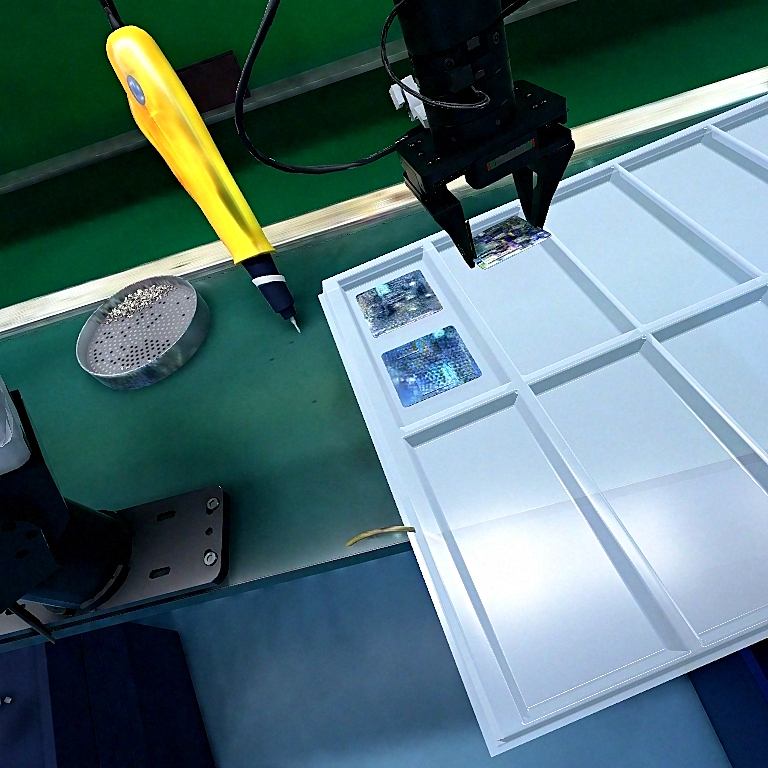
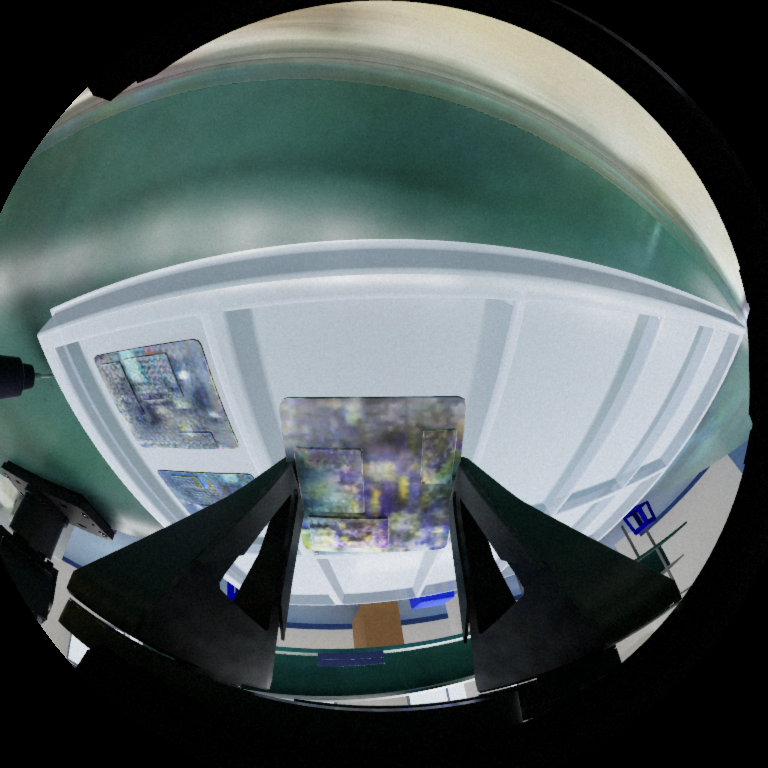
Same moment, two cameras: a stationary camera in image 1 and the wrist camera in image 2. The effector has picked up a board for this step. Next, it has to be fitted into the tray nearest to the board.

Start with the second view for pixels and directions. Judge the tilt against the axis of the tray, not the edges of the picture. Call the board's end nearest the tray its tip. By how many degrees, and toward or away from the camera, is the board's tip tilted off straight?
19.9 degrees, away from the camera.
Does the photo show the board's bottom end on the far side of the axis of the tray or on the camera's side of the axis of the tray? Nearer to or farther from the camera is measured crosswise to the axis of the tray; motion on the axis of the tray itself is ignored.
camera's side
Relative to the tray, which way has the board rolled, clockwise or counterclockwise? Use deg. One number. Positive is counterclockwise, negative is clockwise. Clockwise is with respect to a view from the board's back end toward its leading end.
-0.9
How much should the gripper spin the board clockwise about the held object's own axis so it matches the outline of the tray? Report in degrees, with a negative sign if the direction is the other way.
-0.9
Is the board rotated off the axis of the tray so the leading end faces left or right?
right
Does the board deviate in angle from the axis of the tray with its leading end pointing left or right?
right
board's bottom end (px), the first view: [500, 241]
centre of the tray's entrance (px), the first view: [520, 278]
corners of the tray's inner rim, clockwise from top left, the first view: [430, 241], [519, 204], [638, 327], [522, 377]
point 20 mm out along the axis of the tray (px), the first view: [521, 260]
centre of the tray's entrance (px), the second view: [377, 484]
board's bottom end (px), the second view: [373, 487]
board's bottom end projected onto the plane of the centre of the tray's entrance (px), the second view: [368, 444]
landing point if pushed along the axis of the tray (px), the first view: [501, 260]
